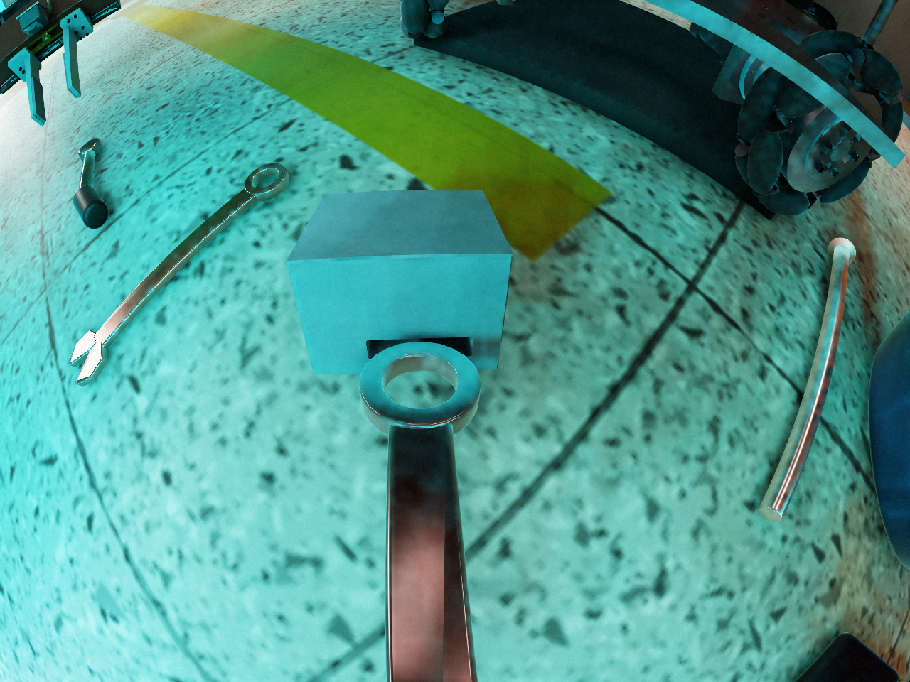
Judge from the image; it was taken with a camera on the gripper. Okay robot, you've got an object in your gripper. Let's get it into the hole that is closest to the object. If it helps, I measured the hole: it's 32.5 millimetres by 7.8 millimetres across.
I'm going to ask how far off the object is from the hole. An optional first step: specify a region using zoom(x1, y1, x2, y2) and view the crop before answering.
zoom(170, 192, 660, 682)
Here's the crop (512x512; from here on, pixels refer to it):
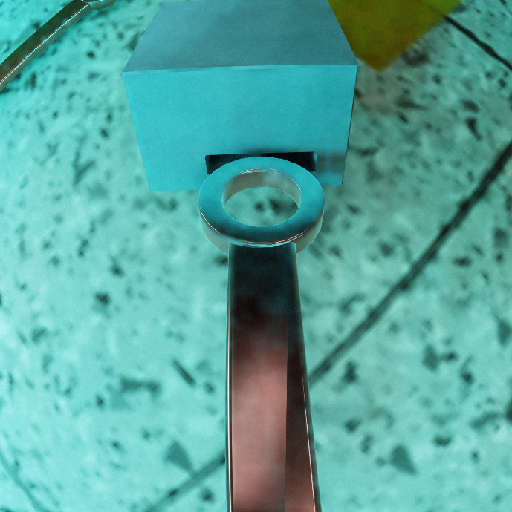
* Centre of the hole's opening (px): (261, 163)
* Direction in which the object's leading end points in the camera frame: [-0.08, -0.63, 0.77]
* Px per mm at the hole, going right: 3.4
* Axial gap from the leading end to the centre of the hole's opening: 0.29 cm
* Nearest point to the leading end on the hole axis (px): (261, 170)
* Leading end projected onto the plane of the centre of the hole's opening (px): (260, 158)

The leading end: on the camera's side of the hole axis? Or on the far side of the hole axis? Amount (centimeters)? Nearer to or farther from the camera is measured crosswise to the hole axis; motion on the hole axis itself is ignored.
0.20 cm to the camera's side

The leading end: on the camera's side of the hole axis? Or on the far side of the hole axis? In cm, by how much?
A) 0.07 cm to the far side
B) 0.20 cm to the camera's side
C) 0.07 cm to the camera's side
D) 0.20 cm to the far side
B

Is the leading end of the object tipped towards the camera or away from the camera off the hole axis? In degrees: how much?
0.4° away

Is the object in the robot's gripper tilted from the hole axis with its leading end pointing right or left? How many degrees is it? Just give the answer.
0.8° right
